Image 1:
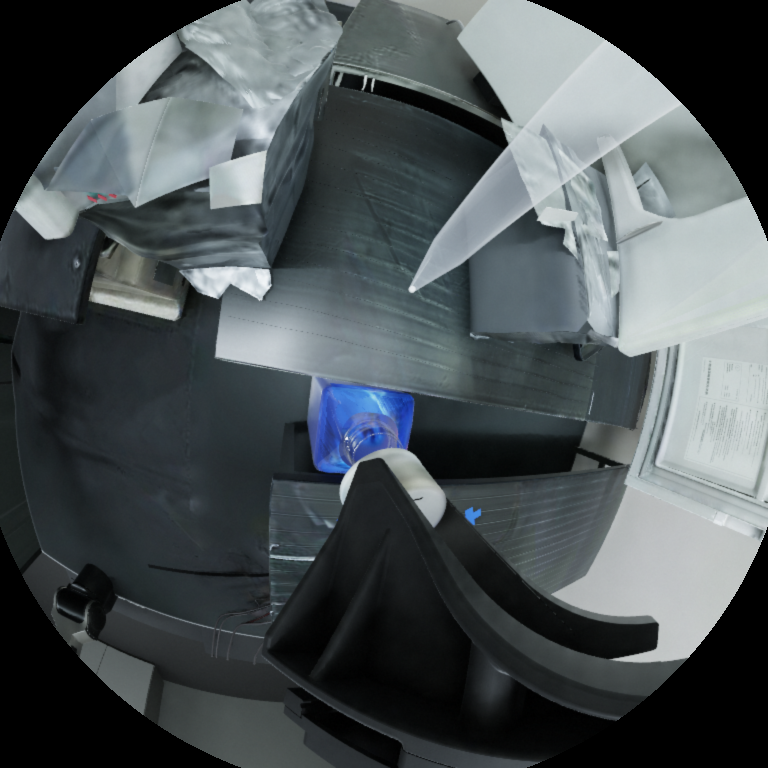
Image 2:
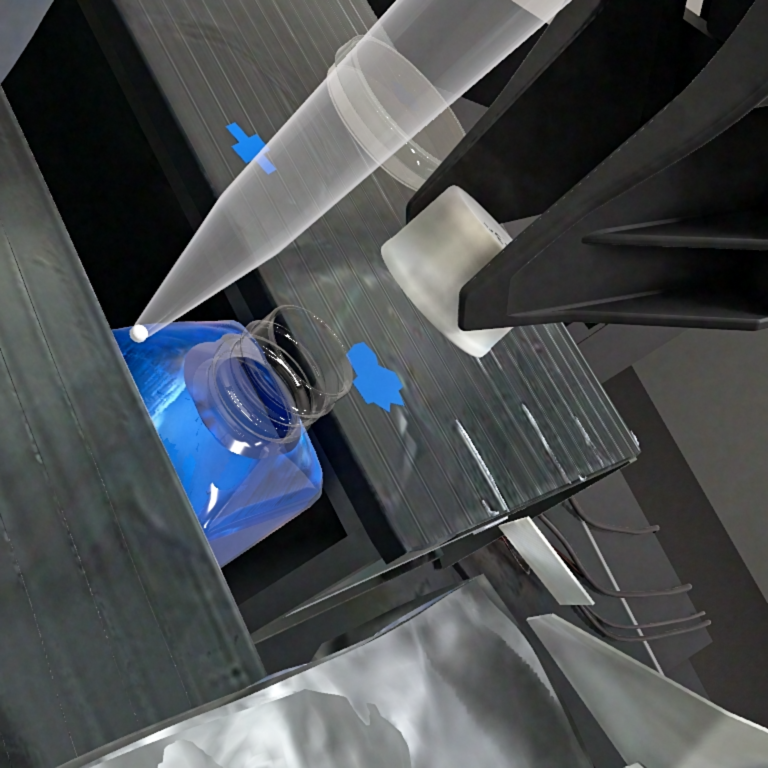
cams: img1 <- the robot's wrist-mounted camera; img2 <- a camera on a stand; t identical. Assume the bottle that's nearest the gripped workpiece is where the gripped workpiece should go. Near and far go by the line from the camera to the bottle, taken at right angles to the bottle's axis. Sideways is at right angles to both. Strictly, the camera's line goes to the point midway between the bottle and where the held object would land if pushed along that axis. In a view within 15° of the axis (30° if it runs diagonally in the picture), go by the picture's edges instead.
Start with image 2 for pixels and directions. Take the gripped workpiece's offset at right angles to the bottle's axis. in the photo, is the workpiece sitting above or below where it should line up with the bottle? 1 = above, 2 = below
2
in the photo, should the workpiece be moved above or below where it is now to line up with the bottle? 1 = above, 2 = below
1
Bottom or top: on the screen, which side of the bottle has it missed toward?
bottom
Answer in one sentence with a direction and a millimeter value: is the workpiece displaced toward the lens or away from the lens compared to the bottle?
It is displaced 7.4 mm toward the lens.
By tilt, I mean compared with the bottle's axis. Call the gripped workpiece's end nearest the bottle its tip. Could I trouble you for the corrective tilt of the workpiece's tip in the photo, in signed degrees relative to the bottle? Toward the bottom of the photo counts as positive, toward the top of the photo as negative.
-4°
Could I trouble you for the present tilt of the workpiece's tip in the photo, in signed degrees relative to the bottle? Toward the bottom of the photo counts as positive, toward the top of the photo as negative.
+4°
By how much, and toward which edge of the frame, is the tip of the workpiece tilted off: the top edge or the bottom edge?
4° toward the bottom edge
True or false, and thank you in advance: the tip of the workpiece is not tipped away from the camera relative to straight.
True
